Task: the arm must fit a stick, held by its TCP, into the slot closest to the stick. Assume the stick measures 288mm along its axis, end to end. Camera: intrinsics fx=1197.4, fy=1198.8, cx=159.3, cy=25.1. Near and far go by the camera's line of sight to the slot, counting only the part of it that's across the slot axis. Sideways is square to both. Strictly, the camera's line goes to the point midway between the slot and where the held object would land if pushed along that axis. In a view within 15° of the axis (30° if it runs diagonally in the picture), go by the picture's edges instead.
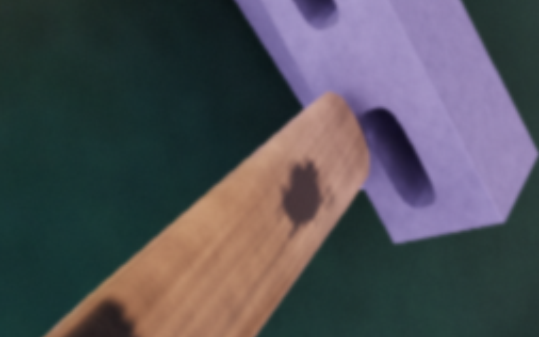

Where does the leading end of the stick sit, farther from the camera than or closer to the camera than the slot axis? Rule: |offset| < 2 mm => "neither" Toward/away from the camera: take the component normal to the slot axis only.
neither
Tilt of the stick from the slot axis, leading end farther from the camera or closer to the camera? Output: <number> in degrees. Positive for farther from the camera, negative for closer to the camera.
9
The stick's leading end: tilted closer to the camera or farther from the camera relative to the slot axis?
farther
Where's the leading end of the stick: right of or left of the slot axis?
left
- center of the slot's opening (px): (398, 158)
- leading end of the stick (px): (355, 124)
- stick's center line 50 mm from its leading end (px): (271, 216)
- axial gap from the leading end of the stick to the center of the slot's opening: 0.6 mm
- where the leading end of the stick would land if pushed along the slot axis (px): (356, 123)
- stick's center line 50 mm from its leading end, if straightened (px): (263, 246)
